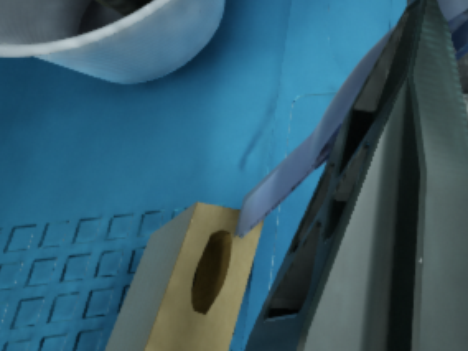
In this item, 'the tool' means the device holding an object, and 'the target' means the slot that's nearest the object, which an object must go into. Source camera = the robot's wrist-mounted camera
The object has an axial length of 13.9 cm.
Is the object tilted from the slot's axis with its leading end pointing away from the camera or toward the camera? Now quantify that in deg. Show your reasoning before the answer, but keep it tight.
Leading end at (241, 216)
50 mm back along its center line: (338, 129)
If it were straight, that would be at (339, 158)
The difference has a component of 7.6 px away from the camera
At about 5.16 px/mm, that's 7.6 / 5.16 = 1.5 mm
Its rear end leans asin(1.5 / 50) = 2° that way, so its leading end points toward the camera
Final answer: Toward, 2 degrees

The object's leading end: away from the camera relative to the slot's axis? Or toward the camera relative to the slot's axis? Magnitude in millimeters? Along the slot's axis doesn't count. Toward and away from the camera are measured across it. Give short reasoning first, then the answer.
Leading end at (241, 216), slot at (212, 270)
Gap along the axis ≈ 1.7 mm
Pushed straight in, it lands at (238, 218)
Its miss has a component of 38.1 px away from the camera
Scale that way ≈ 5.19 px/mm
Offset = 38.1 / 5.19 = 7.3 mm
Final answer: Away, 7.3 mm

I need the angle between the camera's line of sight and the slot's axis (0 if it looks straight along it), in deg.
18 degrees
